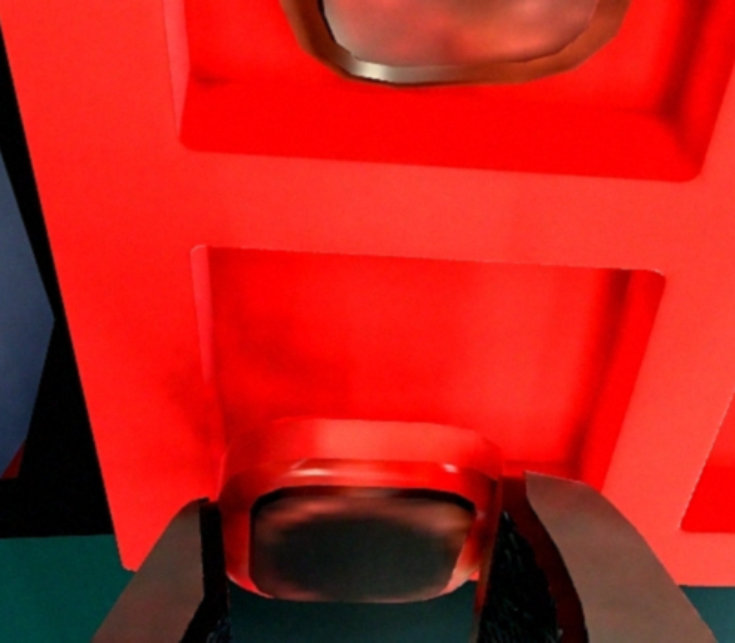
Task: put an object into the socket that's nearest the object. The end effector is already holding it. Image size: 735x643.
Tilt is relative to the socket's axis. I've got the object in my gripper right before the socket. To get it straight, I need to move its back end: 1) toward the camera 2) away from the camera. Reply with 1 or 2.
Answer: 1
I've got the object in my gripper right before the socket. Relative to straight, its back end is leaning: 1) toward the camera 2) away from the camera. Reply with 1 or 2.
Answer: 2
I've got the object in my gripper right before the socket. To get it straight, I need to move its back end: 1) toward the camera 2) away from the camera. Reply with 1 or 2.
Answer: 1
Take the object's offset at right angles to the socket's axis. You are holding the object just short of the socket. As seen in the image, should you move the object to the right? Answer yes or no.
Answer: Yes
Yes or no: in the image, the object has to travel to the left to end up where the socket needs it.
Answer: No
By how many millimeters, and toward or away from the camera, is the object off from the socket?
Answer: 6.1 mm away from the camera.
